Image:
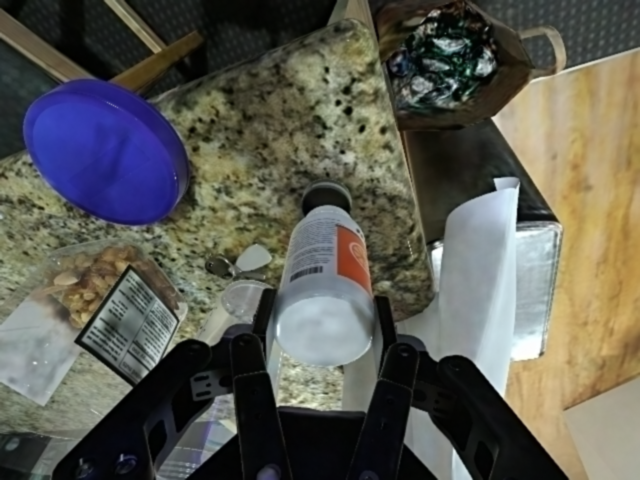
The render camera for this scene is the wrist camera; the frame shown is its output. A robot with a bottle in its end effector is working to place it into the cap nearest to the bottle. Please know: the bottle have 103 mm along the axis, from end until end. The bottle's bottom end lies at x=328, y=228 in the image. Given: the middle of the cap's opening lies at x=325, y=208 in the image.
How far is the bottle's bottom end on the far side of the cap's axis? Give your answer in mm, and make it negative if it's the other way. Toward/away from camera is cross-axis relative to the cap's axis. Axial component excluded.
-3.9
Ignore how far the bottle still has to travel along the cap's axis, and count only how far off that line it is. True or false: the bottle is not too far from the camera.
True
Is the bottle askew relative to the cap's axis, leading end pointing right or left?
left
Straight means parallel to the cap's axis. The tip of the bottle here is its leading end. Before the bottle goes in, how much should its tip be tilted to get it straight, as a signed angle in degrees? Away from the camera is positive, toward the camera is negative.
-10°
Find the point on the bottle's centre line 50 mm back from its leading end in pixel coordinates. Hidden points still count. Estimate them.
x=326, y=268
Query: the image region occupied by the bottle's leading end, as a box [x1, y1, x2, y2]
[302, 205, 353, 249]
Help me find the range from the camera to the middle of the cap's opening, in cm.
28.4 cm
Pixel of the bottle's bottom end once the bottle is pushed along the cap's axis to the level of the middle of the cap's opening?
x=331, y=205
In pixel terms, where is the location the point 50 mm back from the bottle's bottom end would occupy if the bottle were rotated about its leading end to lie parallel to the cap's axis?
x=321, y=279
